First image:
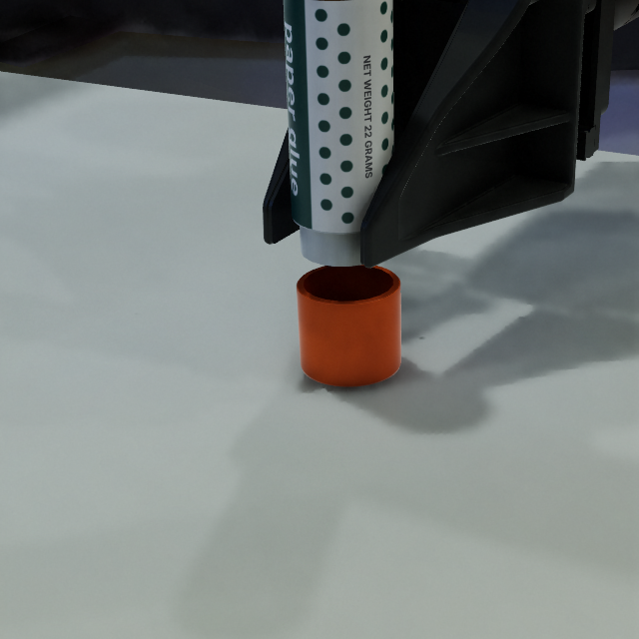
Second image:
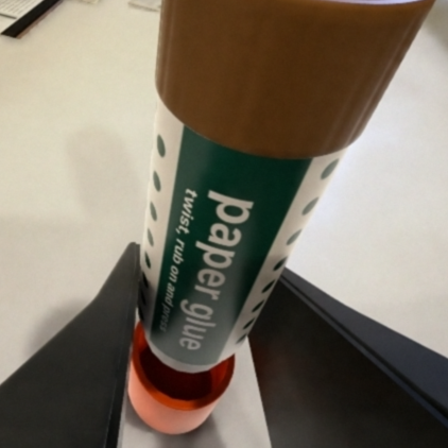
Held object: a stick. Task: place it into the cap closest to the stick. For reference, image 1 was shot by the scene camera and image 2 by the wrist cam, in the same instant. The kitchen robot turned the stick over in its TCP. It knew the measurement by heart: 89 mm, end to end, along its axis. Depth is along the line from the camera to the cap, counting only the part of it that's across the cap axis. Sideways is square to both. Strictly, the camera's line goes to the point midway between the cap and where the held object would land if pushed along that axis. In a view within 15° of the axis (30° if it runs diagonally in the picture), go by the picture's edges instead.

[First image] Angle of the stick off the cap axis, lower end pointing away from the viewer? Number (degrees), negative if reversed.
1
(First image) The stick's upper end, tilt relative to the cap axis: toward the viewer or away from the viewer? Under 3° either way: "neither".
neither
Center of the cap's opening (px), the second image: [183, 348]
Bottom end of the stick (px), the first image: [343, 249]
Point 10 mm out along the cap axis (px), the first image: [347, 249]
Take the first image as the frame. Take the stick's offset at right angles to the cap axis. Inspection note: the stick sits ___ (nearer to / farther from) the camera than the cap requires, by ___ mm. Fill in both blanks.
Nearer to, 1.9 mm
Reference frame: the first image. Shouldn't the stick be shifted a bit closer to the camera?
No
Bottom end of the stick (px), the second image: [188, 322]
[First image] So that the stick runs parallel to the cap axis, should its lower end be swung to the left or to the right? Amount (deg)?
0°
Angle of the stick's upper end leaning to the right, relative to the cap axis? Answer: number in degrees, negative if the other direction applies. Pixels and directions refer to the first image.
0
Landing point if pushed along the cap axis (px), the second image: [182, 340]
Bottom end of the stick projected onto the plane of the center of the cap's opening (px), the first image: [345, 285]
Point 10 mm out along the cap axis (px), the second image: [189, 332]
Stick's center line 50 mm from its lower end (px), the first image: [339, 69]
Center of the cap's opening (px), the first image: [348, 282]
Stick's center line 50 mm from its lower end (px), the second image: [226, 193]
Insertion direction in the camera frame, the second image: [-0.11, 0.75, 0.66]
